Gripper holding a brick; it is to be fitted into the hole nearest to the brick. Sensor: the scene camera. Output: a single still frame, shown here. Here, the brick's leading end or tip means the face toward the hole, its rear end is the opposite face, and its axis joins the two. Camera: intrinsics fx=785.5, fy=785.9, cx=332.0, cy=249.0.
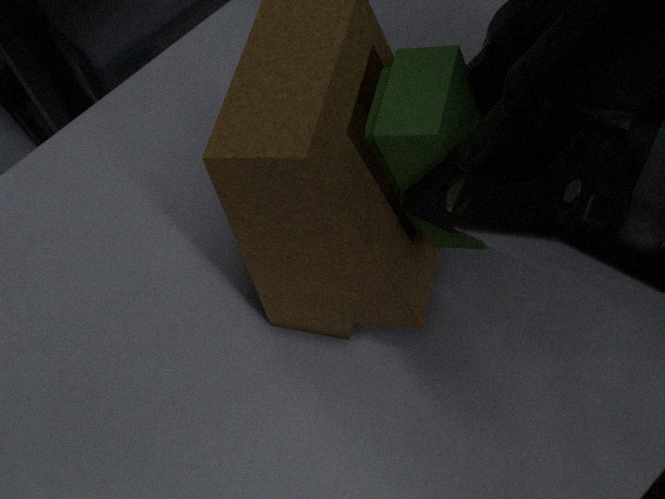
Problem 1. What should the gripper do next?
Move the brick 1 mm up in the image and 1 mm closer to the camera. Then guide it straight in.
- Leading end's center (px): (401, 155)
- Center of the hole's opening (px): (394, 151)
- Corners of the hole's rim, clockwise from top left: (372, 43), (432, 166), (413, 244), (346, 132)
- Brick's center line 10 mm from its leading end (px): (431, 155)
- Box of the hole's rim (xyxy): [346, 43, 432, 244]
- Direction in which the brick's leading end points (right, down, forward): [-0.90, -0.05, 0.44]
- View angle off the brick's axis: 69°
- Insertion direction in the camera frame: [-0.89, -0.04, 0.45]
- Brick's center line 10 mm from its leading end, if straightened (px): (431, 155)
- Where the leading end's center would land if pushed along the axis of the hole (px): (396, 155)
